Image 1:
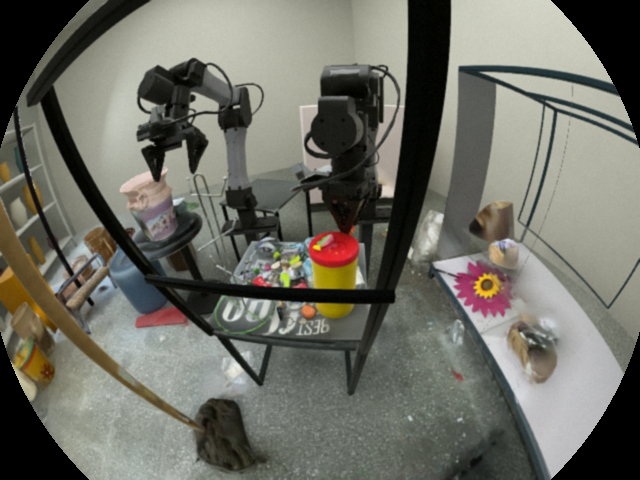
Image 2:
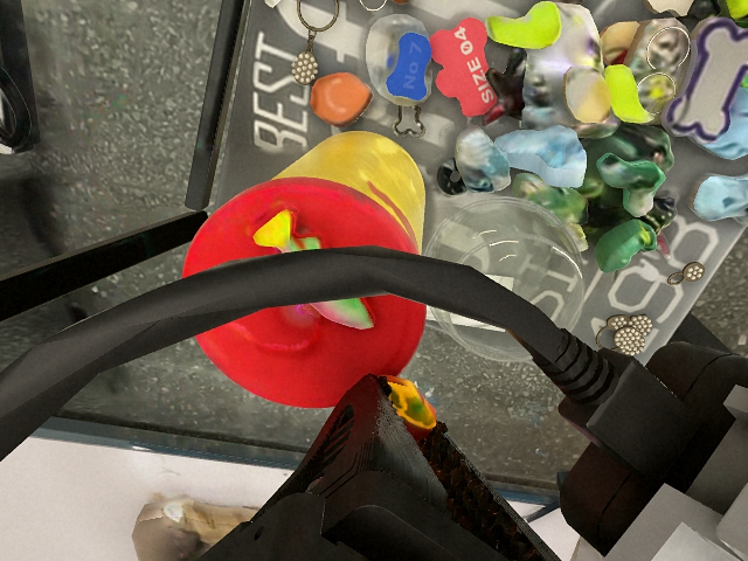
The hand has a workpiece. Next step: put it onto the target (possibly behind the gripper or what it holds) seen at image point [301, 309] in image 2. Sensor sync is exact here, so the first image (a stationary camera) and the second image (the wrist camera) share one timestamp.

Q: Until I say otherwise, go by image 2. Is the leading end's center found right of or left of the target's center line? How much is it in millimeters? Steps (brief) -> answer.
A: Leading end at (393, 406), target at (301, 309)
Gap along the axis ≈ 3.8 mm
Pushed straight on, it lands at (394, 399)
Its miss has a component of 111.5 px right
Scale that way ≈ 2.76 px/mm
Offset = 111.5 / 2.76 = 40.4 mm
=> Right, 40.4 mm

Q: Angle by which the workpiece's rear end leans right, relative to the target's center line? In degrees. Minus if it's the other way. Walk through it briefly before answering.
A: Leading end at (393, 406)
10 mm back along its center line: (391, 424)
If it were straight, that would be at (391, 424)
The difference has a component of 0.1 px left
At about 2.86 px/mm, that's 0.1 / 2.86 = 0.0 mm
Its rear end leans asin(0.0 / 10) = 0° that way
=> 0

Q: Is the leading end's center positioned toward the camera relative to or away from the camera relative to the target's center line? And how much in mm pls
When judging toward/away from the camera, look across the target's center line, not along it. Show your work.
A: Image 2: leading end at (393, 406), target at (301, 309)
Image 1: leading end at (347, 230), target at (333, 245)
Let g be the gap along the axis, d the offset away from image 2's camera, and s the offset to the right in image 2
s ≈ 40.4 mm
In image 2 it looks 17.8 mm out along the axis: 0.5 g + 0.84 d - 0.2 s = 17.8
In image 1 it looks 27.4 mm out along the axis: 0.81 g + 0.02 d + 0.59 s = 27.4
Solving: g = 3.7 mm, d = 28.6 mm
=> Away, 28.6 mm
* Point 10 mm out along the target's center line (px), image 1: (333, 240)
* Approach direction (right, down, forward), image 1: [0.05, 0.82, 0.57]
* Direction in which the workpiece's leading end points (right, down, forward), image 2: [0.09, -0.40, 0.91]
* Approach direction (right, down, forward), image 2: [0.09, -0.40, 0.91]
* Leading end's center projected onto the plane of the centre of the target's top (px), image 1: (347, 231)
